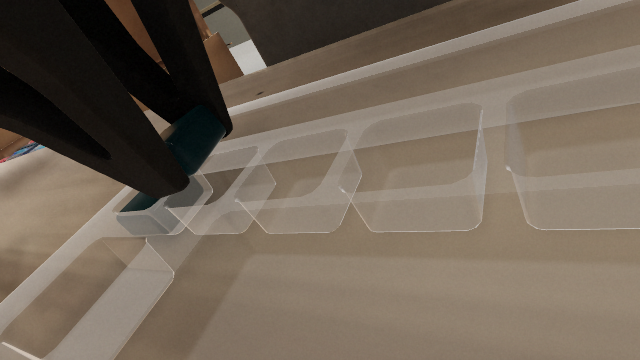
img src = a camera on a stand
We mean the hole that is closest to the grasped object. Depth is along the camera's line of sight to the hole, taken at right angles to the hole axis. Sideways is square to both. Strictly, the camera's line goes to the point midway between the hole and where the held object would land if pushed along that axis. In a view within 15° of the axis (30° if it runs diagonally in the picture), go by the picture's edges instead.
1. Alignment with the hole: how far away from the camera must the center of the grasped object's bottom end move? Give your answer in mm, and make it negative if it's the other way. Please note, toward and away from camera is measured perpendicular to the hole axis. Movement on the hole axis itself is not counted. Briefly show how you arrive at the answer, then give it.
Lower end at (193, 163), hole at (211, 176)
Gap along the axis ≈ 5.1 mm
Pushed straight in, it lands at (204, 177)
Its miss has a component of 3.0 px away from the camera
Scale that way ≈ 1.32 px/mm
Offset = 3.0 / 1.32 = 2.3 mm
=> -2.3
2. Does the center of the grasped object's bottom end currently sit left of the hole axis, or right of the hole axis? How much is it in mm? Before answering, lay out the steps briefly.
Lower end at (193, 163), hole at (211, 176)
Gap along the axis ≈ 5.1 mm
Pushed straight in, it lands at (204, 177)
Its miss has a component of 5.6 px left
Scale that way ≈ 3.8 px/mm
Offset = 5.6 / 3.8 = 1.5 mm
=> Left, 1.5 mm
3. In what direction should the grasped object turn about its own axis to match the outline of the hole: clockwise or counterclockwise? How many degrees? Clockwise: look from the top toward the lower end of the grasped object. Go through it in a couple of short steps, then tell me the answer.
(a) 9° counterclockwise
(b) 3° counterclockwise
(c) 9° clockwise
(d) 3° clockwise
Across its lower end, its midline runs from (173, 188) to (210, 141)
Matched to the hole, that would run from (169, 190) to (213, 139)
So it's rolled about 9° counterclockwise
=> c
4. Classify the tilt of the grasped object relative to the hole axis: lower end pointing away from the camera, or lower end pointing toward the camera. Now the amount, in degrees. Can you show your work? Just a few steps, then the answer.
Lower end at (193, 163)
10 mm back along its center line: (163, 135)
If it were straight, that would be at (168, 132)
The difference has a component of 1.0 px away from the camera
At about 0.87 px/mm, that's 1.0 / 0.87 = 1.1 mm
Its top leans asin(1.1 / 10) = 6° that way, so its lower end points toward the camera
=> Toward, 6°
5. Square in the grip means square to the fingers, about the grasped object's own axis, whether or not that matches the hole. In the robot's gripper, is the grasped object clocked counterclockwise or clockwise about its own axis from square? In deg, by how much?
Counterclockwise, 11°
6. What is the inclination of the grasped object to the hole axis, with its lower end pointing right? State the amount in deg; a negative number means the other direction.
8
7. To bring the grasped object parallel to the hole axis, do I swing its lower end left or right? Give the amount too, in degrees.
Left, 8°
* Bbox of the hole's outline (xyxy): [159, 145, 262, 208]
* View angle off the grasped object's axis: 79°
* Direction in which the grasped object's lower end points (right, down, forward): [0.59, 0.68, 0.44]
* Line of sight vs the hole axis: 69°
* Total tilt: 10°
